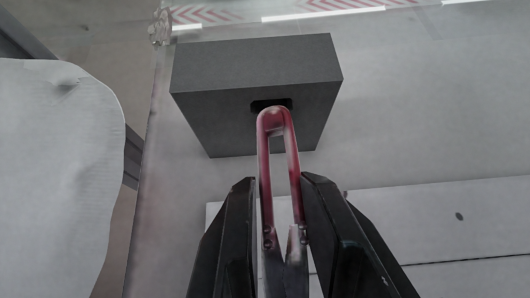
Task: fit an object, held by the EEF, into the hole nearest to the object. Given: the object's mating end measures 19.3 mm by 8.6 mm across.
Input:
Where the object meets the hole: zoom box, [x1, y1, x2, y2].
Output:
[200, 100, 350, 250]
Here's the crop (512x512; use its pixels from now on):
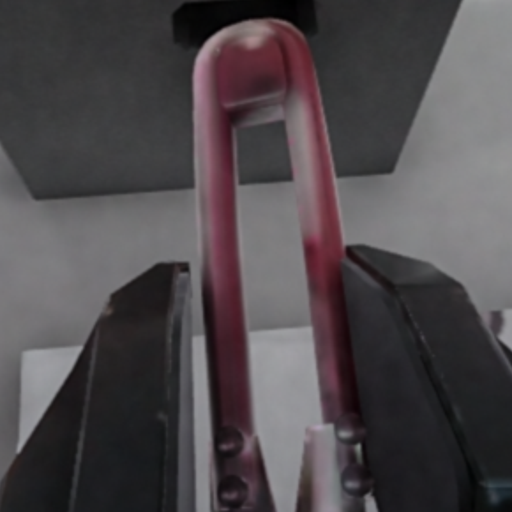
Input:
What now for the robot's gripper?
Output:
Turn the object 13.3° clockwise, as seen from its tail end. Then guide it straight in.
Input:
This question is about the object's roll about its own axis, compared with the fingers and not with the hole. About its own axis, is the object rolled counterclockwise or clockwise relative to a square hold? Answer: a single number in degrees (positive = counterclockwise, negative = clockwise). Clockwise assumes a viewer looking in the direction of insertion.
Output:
13.2
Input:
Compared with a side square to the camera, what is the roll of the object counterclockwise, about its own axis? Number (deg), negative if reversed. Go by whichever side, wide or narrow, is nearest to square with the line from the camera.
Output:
9.7
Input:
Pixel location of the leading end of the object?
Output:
(250, 29)
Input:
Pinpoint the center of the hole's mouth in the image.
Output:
(246, 24)
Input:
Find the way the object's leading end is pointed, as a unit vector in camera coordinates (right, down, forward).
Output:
[-0.06, -0.89, 0.46]
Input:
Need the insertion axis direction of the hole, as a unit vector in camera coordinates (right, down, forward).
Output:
[-0.07, -0.89, 0.44]
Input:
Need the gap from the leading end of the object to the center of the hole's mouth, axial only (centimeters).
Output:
0.1 cm
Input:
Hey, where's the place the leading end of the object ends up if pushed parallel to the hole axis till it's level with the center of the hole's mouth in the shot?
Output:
(250, 23)
